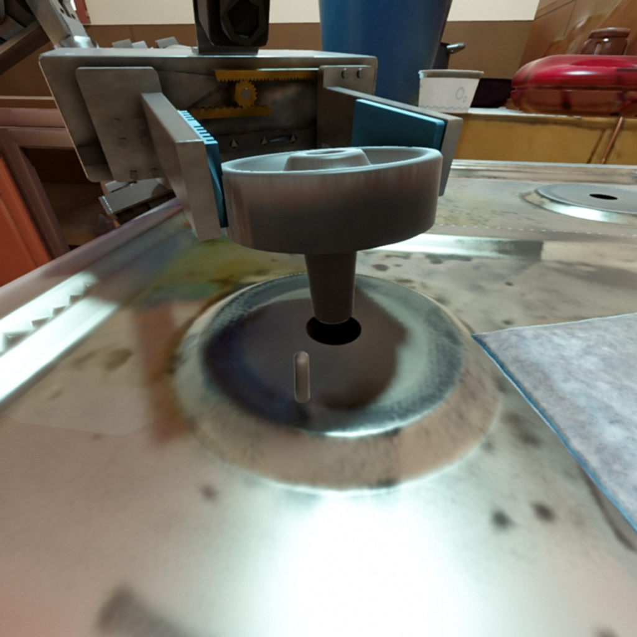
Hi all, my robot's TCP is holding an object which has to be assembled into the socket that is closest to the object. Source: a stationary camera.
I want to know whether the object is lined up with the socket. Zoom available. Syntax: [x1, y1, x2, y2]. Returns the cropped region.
[160, 160, 400, 400]
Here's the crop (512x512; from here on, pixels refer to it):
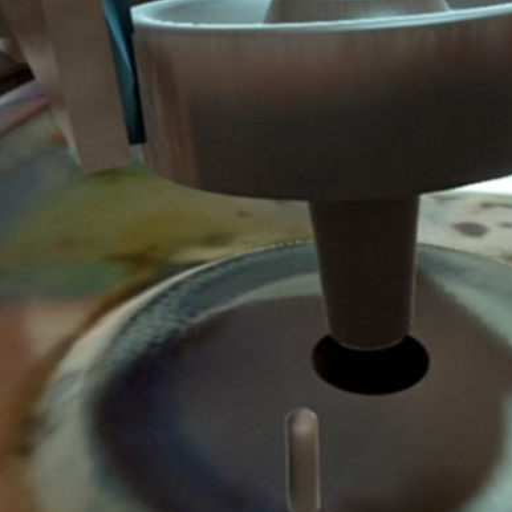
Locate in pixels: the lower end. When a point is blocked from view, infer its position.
(369, 329)
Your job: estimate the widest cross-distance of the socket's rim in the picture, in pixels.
119 px
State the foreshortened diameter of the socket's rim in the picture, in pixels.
69 px
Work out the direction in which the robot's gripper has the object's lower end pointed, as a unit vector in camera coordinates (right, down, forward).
[0.06, 0.86, 0.51]
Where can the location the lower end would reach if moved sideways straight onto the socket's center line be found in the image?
(371, 328)
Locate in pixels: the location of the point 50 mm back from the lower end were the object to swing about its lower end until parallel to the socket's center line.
(383, 15)
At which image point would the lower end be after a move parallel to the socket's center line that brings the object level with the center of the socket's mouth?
(368, 359)
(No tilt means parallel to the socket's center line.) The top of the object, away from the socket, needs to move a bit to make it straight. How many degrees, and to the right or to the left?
4° to the right
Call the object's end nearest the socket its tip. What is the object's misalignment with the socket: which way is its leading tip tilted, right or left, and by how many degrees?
Right, 4 degrees
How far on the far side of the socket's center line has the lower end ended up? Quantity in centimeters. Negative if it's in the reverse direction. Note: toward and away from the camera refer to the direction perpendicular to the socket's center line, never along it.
0.0
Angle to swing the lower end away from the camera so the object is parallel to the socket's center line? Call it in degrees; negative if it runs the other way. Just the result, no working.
3
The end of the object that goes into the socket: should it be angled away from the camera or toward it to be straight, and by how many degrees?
Away from the camera, 3°
